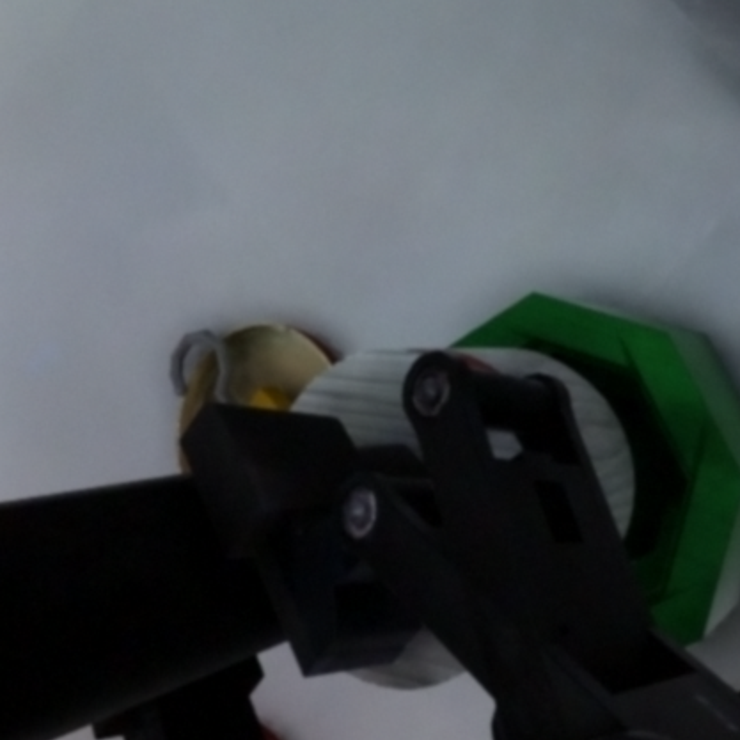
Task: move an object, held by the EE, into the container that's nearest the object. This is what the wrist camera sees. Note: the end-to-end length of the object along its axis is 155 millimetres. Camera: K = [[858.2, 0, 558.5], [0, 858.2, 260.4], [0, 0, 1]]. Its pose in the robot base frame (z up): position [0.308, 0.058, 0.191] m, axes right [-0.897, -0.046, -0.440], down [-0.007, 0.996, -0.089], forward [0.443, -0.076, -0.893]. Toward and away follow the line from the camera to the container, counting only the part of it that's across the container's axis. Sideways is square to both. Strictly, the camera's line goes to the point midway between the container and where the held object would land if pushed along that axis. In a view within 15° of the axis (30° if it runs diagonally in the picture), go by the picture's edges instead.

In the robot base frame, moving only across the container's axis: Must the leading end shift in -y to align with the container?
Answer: no

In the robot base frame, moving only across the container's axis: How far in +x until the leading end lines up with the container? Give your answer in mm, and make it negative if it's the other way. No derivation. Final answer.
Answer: -4

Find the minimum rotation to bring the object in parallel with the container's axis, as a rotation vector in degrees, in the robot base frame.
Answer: [0, 0, 0]

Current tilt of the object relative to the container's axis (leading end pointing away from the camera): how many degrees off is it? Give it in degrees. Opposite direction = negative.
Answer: 0

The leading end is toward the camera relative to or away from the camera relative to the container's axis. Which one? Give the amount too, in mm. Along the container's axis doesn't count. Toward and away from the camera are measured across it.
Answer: away, 3 mm

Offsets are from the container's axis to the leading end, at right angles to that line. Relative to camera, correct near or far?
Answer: Near

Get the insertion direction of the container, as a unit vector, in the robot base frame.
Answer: [0.00, 0.00, -1.00]
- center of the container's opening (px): [549, 487]
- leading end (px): [524, 475]
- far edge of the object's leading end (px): [430, 505]
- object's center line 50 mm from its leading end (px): [369, 519]
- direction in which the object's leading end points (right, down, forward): [0.44, 0.09, 0.89]
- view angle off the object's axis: 30°
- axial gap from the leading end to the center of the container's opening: 4 mm
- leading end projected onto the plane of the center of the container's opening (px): [533, 473]
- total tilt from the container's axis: 0°
